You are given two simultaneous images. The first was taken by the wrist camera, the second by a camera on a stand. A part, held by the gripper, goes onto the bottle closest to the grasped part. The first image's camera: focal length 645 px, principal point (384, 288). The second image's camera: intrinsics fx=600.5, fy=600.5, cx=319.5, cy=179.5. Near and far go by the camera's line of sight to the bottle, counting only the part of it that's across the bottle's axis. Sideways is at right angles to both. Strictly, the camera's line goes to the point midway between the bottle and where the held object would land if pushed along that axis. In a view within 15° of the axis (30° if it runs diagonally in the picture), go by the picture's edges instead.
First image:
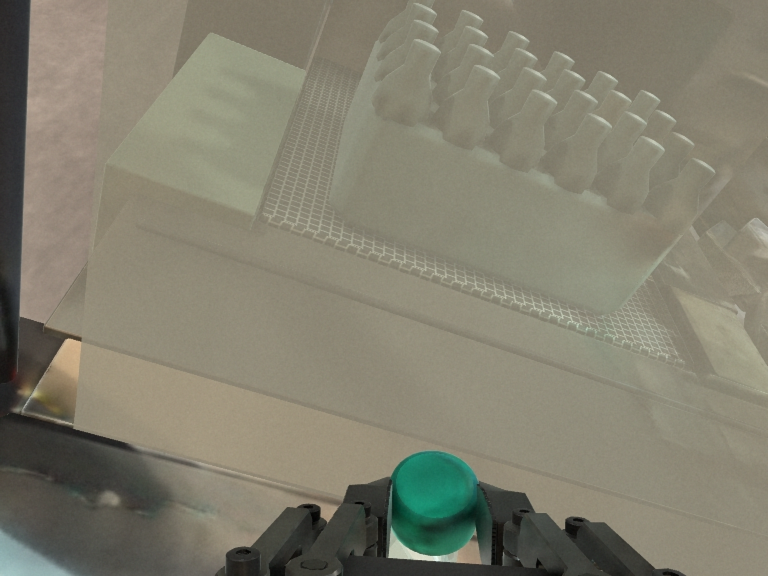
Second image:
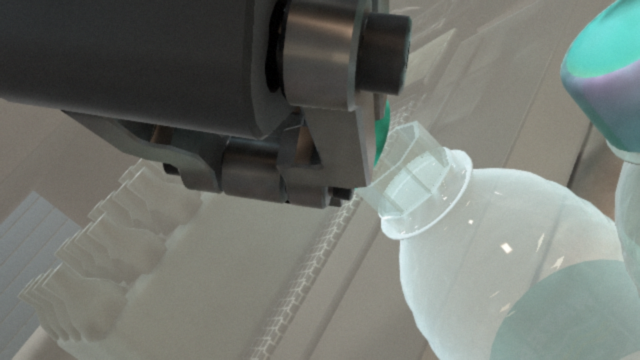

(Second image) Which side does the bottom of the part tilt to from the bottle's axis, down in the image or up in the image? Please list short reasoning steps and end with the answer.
Bottom at (356, 143)
10 mm back along its center line: (325, 130)
If it were straight, that would be at (330, 118)
The difference has a component of 12.1 px down in the image
At about 3.76 px/mm, that's 12.1 / 3.76 = 3.2 mm
Its back end leans asin(3.2 / 10) = 19° that way, so its bottom points up in the image
Answer: up
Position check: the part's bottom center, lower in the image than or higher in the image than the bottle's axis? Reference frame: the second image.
lower
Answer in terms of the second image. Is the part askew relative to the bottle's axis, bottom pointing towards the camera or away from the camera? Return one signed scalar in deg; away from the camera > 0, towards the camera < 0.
12
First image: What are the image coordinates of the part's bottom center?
(432, 515)
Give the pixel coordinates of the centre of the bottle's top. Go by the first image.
(428, 536)
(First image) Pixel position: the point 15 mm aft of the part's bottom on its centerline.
(434, 488)
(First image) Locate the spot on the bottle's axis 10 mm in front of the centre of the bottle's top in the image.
(440, 521)
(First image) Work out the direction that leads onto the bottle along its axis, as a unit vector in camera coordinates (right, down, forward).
[-0.38, 0.72, 0.58]
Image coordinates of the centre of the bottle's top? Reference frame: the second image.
(385, 154)
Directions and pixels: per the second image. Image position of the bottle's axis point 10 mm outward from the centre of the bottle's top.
(360, 129)
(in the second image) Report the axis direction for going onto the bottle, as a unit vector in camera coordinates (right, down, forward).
[0.70, 0.65, 0.29]
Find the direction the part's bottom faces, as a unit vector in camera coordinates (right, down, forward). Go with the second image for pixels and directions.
[0.84, 0.32, 0.43]
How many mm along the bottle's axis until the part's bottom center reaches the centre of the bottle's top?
7.8 mm
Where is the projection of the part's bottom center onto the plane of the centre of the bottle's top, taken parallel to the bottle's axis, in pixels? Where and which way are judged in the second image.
(375, 162)
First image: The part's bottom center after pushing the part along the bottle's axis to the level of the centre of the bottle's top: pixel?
(423, 526)
